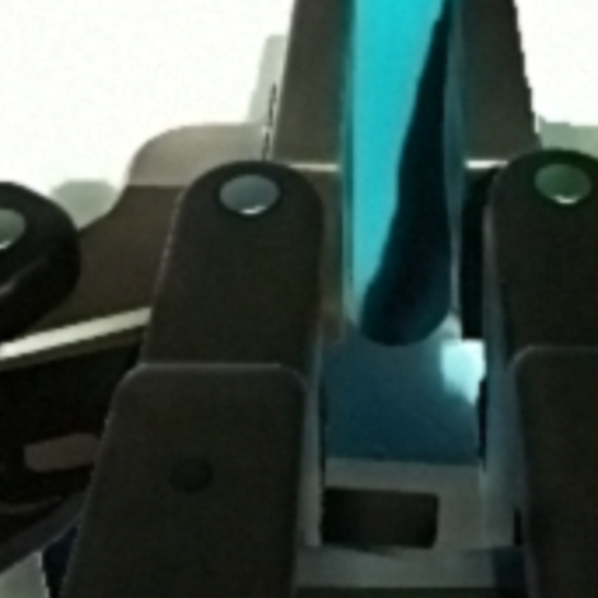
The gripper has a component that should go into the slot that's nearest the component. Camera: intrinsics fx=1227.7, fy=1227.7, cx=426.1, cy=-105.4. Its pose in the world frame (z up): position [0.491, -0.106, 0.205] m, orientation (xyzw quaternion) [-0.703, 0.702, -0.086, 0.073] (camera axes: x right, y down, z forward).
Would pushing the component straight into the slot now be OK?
Not yet. Swing the component's back end 4 deg to the near side, pivoting on its leading end. Twist it 11 deg clockwise, as seen from its back end. Move the component 4.1 mm left. Then guide it straight in.

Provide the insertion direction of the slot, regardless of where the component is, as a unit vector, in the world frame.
[-0.85, 0.00, -0.53]

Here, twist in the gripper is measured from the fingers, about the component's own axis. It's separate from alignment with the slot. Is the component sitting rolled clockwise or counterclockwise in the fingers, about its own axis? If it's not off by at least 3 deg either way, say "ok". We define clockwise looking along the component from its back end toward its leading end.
counterclockwise

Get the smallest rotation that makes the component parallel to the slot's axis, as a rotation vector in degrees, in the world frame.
[0, -4, 0]

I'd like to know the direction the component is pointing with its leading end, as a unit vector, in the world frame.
[-0.88, 0.00, -0.47]

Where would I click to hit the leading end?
(398, 340)

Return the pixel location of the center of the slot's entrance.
(366, 516)

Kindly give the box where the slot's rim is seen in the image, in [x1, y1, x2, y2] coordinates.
[288, 484, 440, 549]

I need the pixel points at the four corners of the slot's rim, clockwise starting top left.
(300, 484), (440, 493), (435, 549), (288, 539)

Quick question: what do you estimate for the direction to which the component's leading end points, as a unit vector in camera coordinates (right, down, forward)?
[-0.01, 0.97, 0.26]

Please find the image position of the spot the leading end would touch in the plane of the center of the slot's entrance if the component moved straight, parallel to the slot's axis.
(397, 512)
